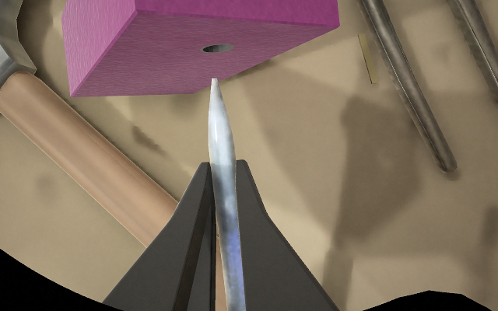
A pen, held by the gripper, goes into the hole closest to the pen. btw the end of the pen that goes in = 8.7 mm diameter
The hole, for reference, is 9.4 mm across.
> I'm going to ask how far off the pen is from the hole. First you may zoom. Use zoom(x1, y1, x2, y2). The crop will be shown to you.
zoom(150, 0, 320, 170)
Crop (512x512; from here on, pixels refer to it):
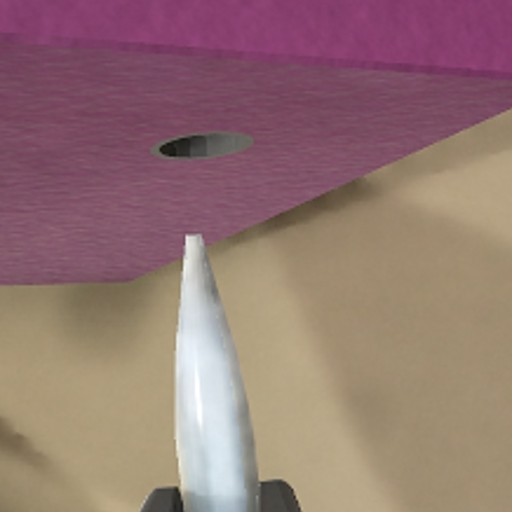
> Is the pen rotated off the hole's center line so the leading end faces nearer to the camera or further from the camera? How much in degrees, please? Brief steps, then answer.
If it were straight, the pen would be seen about 80° from end-on
It's seen about 95° from end-on
Its rear end leans 95 - 80 = 15° further from the camera, so its leading end points nearer to the camera
So: nearer, 15°
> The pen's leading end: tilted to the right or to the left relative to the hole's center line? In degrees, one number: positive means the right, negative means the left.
1
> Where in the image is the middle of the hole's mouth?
(202, 146)
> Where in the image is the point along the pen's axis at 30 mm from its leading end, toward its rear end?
(221, 499)
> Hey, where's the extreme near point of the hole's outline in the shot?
(201, 134)
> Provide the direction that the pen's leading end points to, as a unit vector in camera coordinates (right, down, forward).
[-0.08, -0.96, -0.28]
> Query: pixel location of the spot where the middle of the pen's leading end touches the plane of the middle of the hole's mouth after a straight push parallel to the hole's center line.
(183, 143)
